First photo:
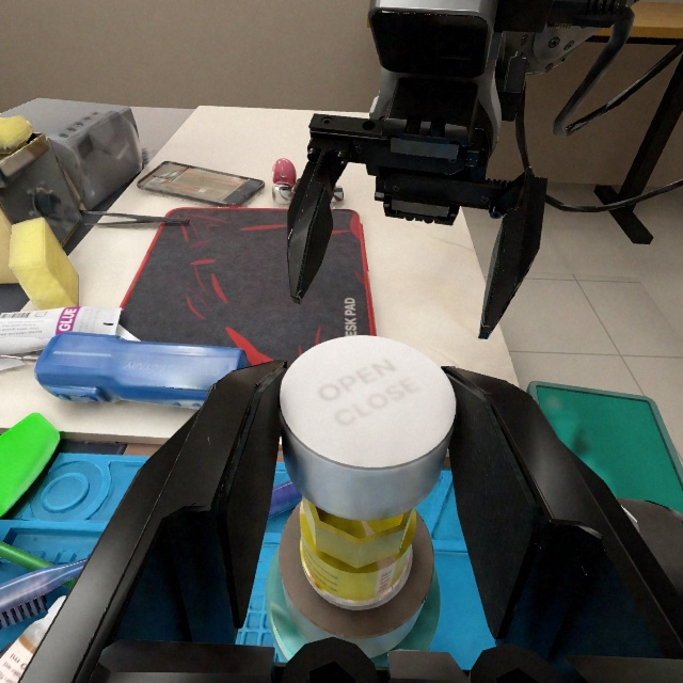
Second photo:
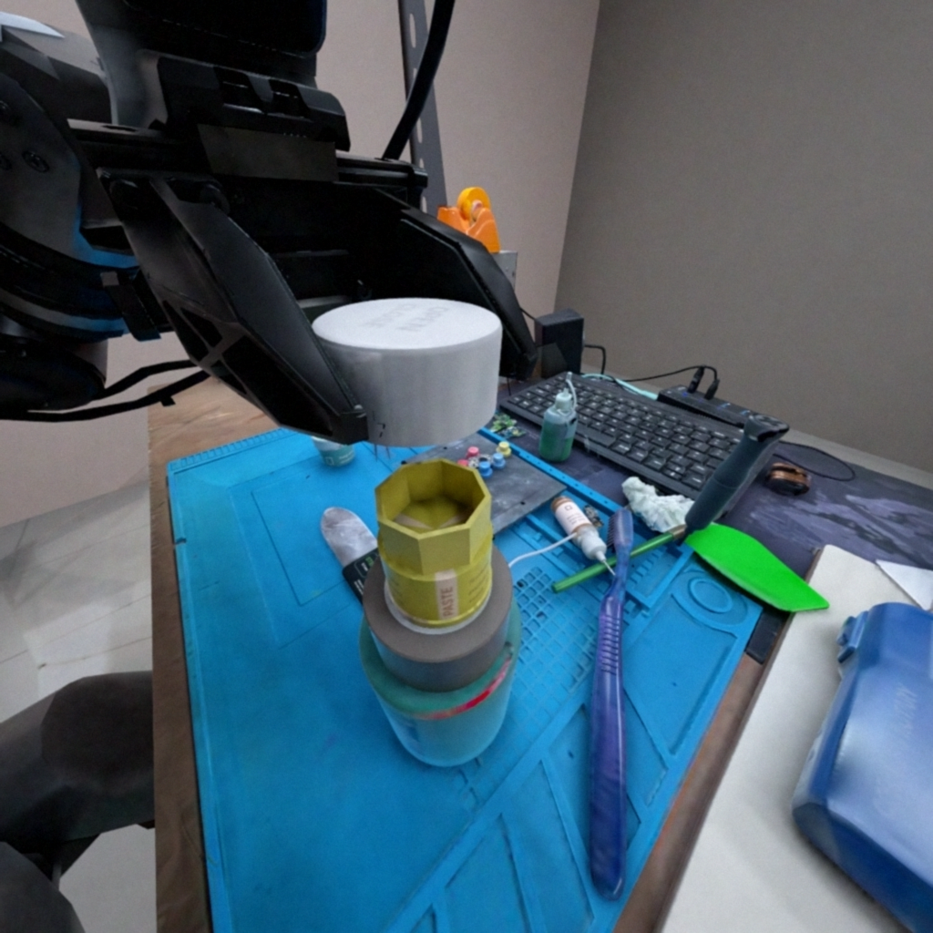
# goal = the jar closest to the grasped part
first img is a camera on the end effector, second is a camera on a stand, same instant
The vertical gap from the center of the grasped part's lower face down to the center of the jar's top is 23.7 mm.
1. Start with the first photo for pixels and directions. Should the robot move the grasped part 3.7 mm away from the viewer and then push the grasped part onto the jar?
Not yet. Swing the grasped part's top 2° toward the viewer, pivoting on its lower end. Then make that move, and slide it straight on.
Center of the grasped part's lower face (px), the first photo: (362, 445)
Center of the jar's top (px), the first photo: (360, 485)
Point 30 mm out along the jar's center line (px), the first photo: (367, 413)
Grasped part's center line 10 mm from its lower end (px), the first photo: (365, 415)
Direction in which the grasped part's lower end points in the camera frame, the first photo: [-0.02, 0.75, 0.66]
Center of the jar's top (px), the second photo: (432, 492)
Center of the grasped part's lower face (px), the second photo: (417, 402)
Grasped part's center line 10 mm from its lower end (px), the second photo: (412, 356)
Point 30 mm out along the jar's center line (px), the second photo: (421, 380)
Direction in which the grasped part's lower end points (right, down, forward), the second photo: [-0.02, 0.78, 0.63]
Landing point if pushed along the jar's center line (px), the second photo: (426, 484)
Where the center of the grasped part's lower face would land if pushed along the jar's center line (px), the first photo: (357, 498)
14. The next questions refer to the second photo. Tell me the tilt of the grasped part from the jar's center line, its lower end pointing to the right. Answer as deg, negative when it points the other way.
-1
